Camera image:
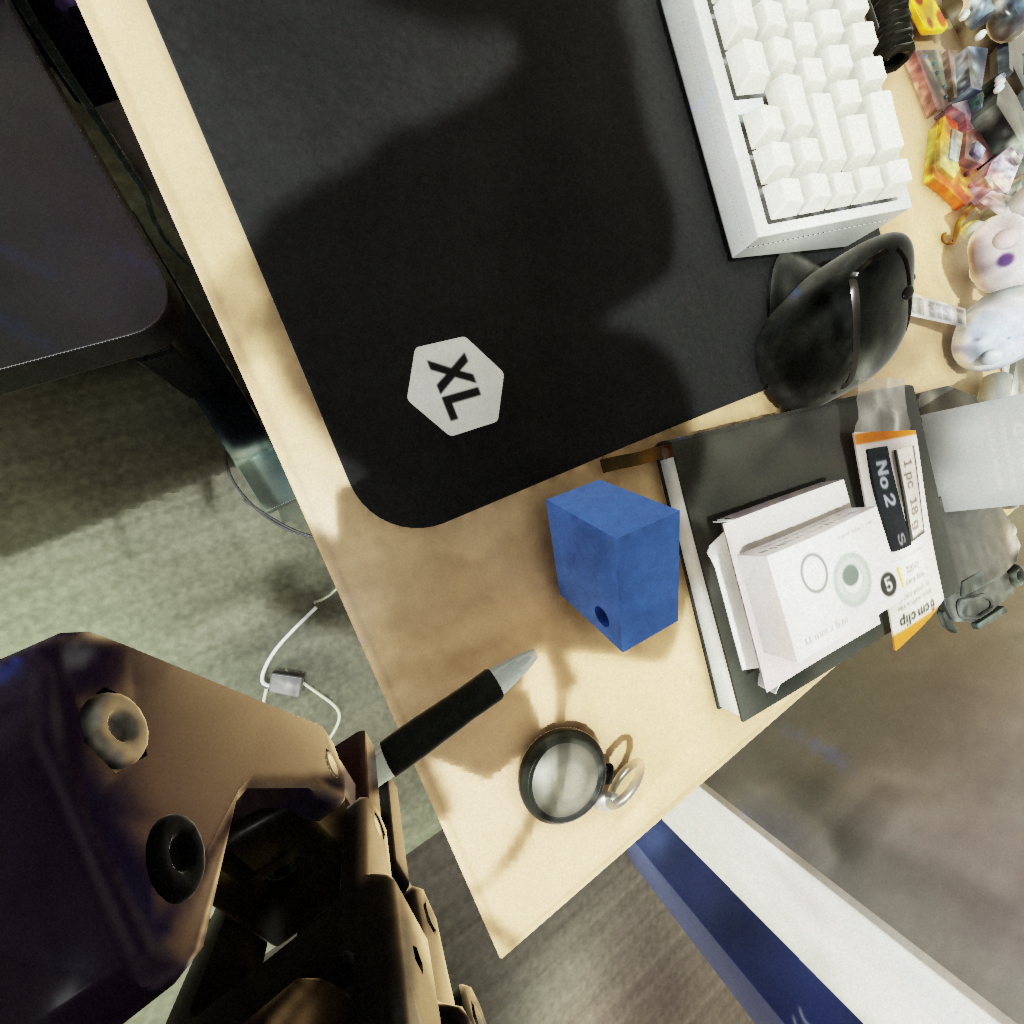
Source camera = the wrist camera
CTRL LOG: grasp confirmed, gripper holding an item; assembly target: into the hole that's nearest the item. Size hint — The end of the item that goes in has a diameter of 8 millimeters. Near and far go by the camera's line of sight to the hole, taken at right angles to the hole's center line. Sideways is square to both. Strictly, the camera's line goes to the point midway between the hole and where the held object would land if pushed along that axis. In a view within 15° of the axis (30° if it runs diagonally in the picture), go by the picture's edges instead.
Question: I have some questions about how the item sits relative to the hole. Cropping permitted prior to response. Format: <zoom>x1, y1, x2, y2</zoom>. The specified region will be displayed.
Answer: <zoom>380, 510, 630, 760</zoom>
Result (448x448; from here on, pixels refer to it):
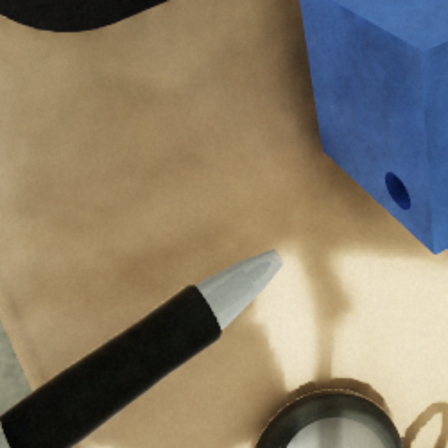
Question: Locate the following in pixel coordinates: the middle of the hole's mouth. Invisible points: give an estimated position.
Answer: (397, 191)
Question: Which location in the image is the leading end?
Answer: (278, 256)
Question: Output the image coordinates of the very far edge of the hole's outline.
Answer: (390, 194)
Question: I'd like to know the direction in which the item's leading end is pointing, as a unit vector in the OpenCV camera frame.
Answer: [0.82, -0.43, 0.39]
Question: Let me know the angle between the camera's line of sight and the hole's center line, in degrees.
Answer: 65 degrees
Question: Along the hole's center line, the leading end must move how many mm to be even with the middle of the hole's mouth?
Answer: 30.6 mm
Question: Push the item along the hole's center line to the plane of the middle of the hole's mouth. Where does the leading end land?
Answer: (401, 191)
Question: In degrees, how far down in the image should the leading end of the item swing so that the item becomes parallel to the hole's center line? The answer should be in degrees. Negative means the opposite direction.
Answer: 7
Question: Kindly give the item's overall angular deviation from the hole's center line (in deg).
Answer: 7 degrees
